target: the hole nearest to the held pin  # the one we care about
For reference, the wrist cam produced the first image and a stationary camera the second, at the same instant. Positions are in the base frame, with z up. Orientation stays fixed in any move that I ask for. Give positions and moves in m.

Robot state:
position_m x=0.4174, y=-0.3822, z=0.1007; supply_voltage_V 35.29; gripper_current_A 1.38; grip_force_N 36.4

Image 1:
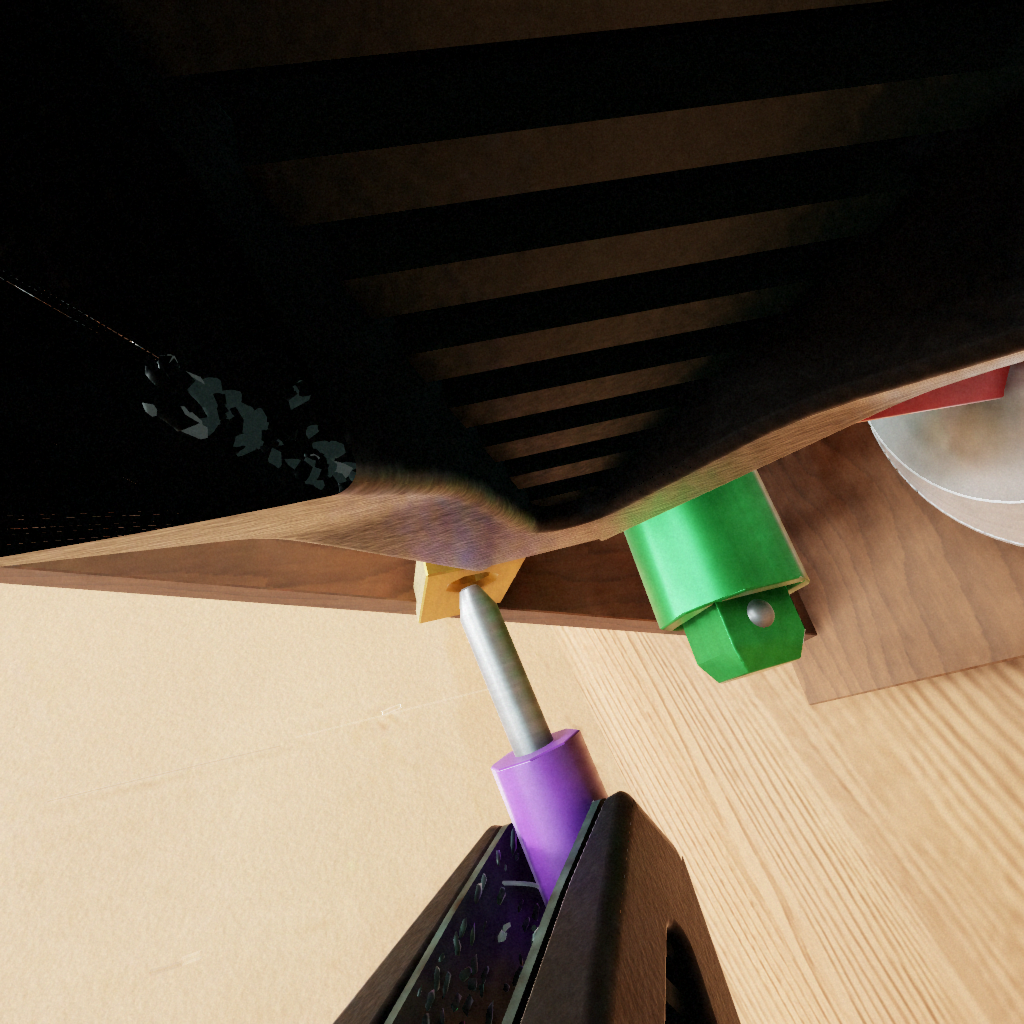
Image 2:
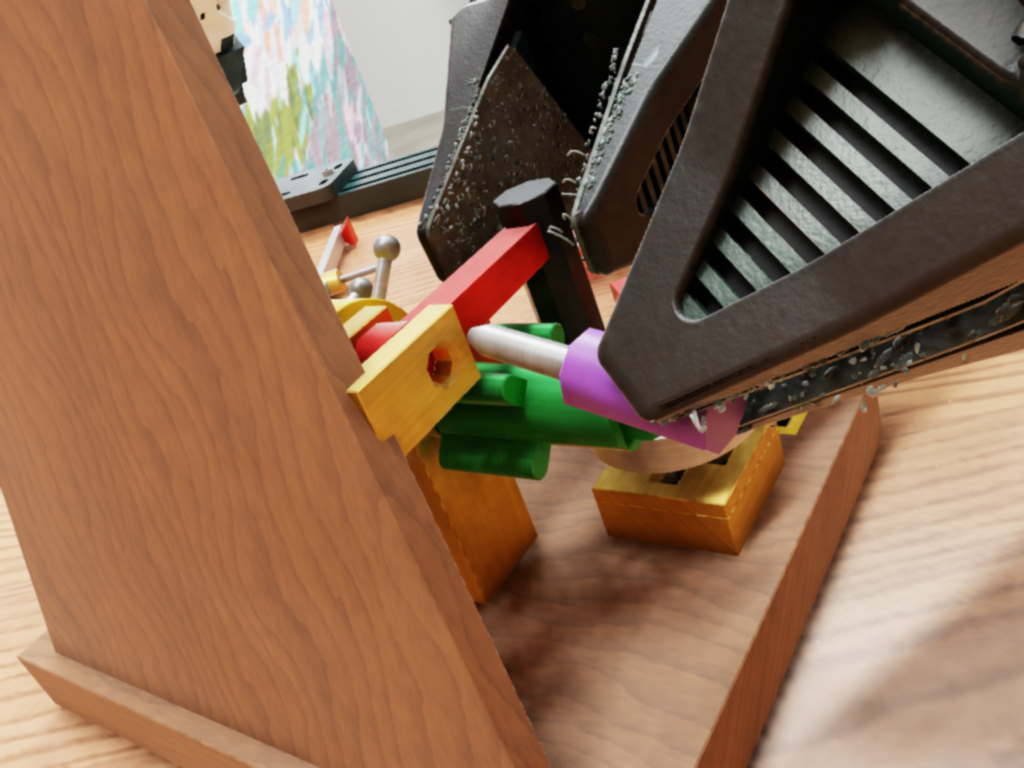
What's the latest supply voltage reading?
35.29 V
